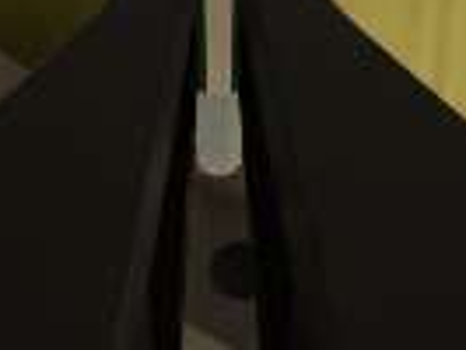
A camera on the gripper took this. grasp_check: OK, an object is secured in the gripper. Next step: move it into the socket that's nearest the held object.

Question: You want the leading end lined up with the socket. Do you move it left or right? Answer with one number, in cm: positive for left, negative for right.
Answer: -0.41
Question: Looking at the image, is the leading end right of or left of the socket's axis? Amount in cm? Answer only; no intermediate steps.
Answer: 0.41 cm left
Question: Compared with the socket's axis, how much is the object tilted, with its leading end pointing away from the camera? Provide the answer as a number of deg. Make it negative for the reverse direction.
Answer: -14
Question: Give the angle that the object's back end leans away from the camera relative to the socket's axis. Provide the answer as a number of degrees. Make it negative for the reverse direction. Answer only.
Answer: 14
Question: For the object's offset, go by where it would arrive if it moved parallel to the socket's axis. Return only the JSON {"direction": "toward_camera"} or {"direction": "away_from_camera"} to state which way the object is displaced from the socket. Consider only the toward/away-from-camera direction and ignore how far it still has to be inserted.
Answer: {"direction": "away_from_camera"}
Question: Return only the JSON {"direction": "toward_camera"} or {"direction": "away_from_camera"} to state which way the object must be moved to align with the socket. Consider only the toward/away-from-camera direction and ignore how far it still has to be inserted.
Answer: {"direction": "toward_camera"}
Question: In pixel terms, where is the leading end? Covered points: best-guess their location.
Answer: (218, 161)
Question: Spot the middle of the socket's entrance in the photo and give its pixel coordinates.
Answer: (243, 270)
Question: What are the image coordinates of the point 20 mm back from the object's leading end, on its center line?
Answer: (218, 69)
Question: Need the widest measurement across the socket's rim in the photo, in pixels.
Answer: 69
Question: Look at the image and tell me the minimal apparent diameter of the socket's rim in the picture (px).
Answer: 60
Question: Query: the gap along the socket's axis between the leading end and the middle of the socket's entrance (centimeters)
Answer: 1.18
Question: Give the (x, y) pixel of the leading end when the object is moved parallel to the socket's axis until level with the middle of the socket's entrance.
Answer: (218, 192)
